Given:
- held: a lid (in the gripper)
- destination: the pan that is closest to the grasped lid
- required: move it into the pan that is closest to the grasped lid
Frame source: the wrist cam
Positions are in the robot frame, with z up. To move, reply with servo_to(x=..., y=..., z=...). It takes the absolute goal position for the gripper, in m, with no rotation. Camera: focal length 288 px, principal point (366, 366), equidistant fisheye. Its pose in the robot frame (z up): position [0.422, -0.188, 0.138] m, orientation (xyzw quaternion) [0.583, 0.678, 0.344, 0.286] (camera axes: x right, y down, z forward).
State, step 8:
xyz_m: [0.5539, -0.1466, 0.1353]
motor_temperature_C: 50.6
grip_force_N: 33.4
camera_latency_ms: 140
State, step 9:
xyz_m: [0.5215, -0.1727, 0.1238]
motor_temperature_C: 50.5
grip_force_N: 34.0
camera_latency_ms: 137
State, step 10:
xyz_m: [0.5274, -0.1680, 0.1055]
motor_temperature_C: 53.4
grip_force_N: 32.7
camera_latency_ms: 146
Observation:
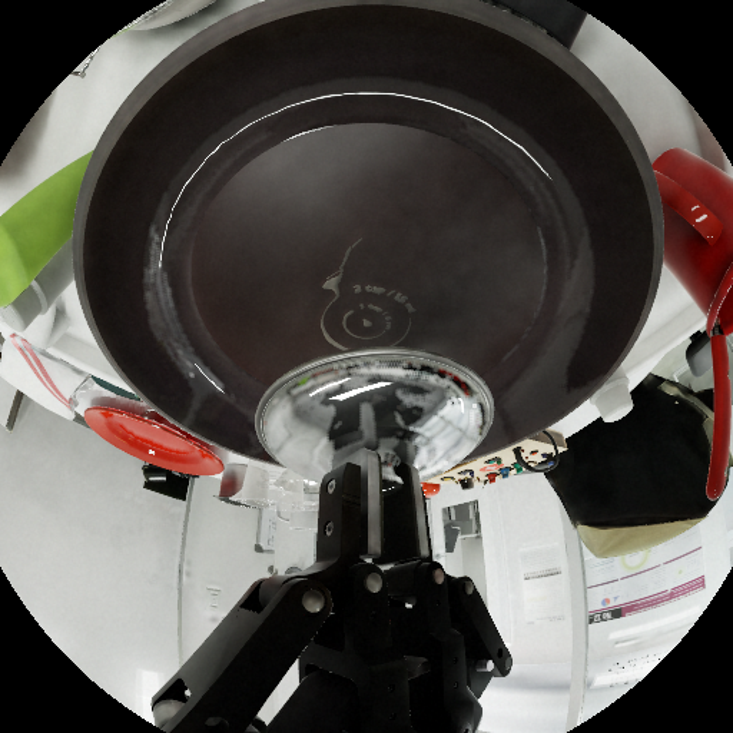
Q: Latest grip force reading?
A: 32.7 N
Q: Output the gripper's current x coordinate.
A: 0.5274
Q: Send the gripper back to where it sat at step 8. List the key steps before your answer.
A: Now at [0.5274, -0.1680, 0.1055]
Move by [0.0265, 0.0214, 0.0298]
x: 0.5274 + 0.0265 = 0.5539
y: -0.1680 + 0.0214 = -0.1466
z: 0.1055 + 0.0298 = 0.1353
Answer: servo_to(x=0.5539, y=-0.1466, z=0.1353)
